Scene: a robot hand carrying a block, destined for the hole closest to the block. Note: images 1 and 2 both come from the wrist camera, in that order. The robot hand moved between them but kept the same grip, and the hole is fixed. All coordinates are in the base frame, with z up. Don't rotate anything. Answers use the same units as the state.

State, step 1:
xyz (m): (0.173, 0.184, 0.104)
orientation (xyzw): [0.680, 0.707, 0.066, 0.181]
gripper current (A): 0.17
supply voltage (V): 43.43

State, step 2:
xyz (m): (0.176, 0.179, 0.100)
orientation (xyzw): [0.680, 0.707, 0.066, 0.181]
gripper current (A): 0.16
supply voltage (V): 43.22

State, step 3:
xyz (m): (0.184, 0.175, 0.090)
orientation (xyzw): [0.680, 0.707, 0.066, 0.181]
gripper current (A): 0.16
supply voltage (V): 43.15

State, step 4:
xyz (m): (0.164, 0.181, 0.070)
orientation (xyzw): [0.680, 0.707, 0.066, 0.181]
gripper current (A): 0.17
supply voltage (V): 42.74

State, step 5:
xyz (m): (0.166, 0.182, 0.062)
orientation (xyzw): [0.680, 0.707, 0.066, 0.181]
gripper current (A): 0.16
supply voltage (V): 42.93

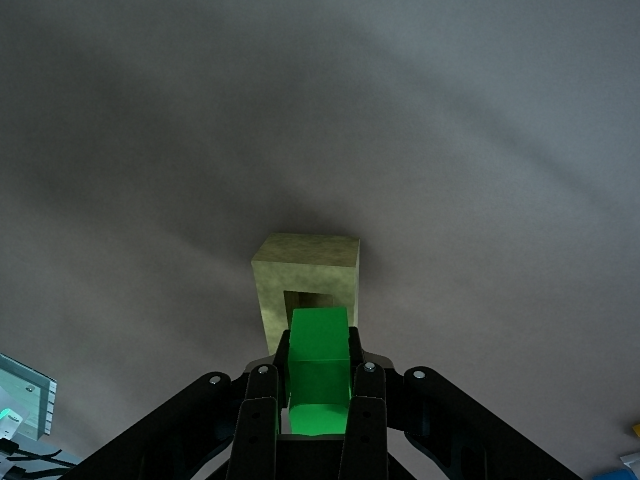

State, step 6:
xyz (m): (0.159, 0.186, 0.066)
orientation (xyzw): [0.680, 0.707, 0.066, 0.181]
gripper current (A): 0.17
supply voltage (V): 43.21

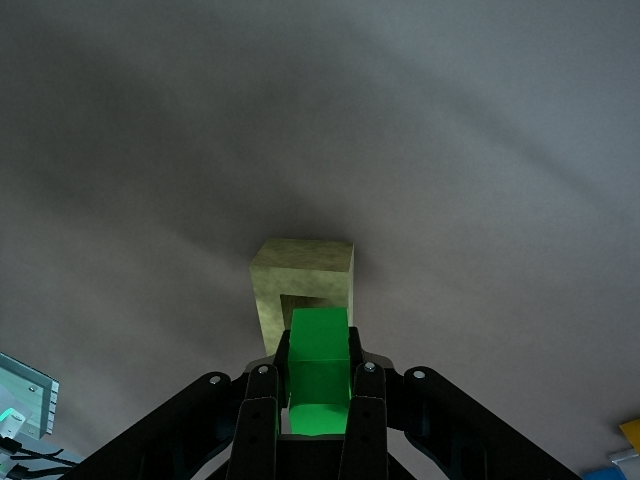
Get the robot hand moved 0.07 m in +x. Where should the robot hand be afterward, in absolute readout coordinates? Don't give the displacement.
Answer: (0.229, 0.186, 0.066)
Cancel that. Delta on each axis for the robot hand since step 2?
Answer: (-0.017, 0.007, -0.034)
